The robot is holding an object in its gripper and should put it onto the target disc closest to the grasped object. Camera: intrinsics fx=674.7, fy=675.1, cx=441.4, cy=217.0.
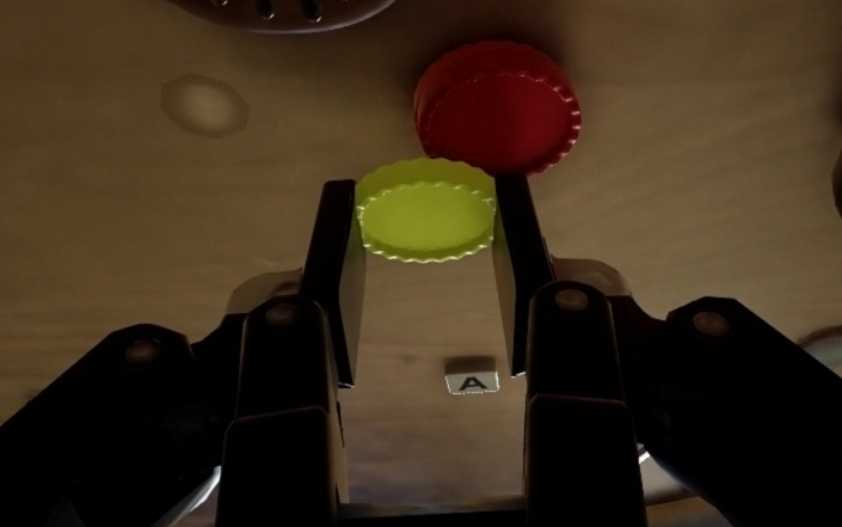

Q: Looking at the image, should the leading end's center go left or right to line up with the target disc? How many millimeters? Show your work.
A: Leading end at [426, 201], target disc at [499, 132]
Gap along the axis ≈ 5.0 mm
Pushed straight on, it lands at [426, 183]
Its miss has a component of 75.6 px left
Scale that way ≈ 4.9 px/mm
Offset = 75.6 / 4.9 = 15.4 mm
Answer: 15.4 mm right
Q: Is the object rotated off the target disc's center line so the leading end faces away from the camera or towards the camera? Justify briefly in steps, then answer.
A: If it were straight, the object would be seen about 51° from end-on
It's seen about 57° from end-on
Its rear end leans 57 - 51 = 6° away from the camera, so its leading end points towards the camera
Answer: Towards
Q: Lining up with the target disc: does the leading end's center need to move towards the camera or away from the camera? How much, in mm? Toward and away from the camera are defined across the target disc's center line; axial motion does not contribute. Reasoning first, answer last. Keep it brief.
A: Leading end at [426, 201], target disc at [499, 132]
Gap along the axis ≈ 5.0 mm
Pushed straight on, it lands at [426, 183]
Its miss has a component of 47.2 px away from the camera
Scale that way ≈ 3.3 px/mm
Offset = 47.2 / 3.3 = 14.3 mm
Answer: 14.3 mm towards
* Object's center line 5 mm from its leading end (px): [427, 222]
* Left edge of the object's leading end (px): [350, 206]
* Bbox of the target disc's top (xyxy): [418, 68, 582, 184]
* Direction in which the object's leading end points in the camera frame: [-0.04, -0.85, 0.52]
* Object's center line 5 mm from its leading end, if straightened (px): [426, 221]
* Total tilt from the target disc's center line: 6°
